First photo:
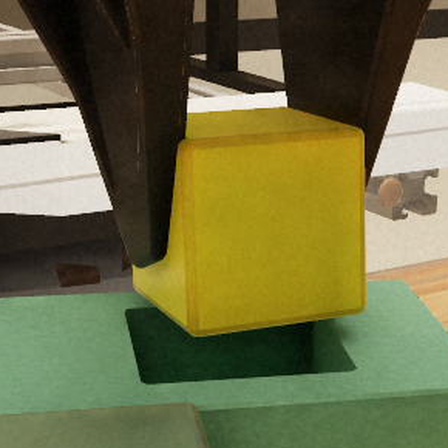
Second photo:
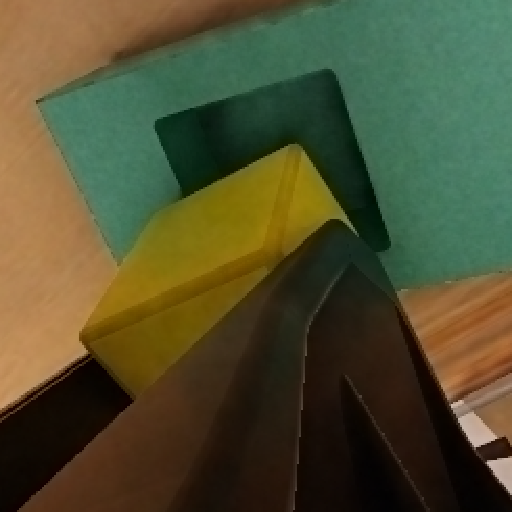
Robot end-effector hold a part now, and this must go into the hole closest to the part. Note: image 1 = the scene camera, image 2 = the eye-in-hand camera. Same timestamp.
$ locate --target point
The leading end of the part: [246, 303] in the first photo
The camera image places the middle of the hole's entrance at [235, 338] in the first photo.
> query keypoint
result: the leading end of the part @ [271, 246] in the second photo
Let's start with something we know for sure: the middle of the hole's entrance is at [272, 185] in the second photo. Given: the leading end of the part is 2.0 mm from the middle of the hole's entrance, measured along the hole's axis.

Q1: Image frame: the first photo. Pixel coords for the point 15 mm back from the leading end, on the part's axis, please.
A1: [243, 210]
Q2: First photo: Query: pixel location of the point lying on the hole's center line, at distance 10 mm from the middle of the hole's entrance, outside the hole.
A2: [235, 275]
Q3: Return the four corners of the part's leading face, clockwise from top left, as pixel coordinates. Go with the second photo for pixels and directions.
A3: [151, 212], [298, 136], [391, 280], [249, 337]
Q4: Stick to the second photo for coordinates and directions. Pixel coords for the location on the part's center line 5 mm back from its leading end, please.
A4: [267, 265]
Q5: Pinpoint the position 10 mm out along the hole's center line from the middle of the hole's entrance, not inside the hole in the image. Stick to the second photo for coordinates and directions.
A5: [260, 214]
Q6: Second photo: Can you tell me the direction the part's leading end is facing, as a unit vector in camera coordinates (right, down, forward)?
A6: [0.10, -0.41, 0.90]
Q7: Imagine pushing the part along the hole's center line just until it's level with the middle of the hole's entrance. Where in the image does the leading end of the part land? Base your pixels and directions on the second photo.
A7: [273, 240]
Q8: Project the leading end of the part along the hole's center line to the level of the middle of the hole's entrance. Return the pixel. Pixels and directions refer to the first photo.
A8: [246, 315]
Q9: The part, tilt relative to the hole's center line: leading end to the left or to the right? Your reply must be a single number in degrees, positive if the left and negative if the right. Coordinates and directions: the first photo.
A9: -2
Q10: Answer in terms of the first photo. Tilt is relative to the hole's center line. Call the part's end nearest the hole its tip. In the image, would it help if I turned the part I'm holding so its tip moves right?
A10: No
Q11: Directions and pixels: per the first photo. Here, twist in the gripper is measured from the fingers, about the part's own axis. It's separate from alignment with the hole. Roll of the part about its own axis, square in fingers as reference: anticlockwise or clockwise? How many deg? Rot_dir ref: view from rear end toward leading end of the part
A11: Clockwise, 3°
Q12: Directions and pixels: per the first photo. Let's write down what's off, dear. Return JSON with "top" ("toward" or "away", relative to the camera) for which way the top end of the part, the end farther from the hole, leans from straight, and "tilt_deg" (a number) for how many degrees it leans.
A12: {"top": "away", "tilt_deg": 4}
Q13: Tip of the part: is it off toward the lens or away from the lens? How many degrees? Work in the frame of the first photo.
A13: Toward the lens, 4°
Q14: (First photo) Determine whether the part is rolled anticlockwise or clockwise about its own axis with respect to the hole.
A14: Anticlockwise
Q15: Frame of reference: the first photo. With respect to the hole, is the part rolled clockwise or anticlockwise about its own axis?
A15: Anticlockwise
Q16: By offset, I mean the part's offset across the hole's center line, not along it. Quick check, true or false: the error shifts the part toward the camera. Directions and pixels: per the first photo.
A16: False
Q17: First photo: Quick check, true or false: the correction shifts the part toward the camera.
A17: True
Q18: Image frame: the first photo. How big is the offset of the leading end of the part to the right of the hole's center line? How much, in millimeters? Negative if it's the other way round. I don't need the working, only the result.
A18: 2
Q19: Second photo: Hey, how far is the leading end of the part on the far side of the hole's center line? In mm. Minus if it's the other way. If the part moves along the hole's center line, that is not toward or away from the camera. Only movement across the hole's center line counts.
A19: 10
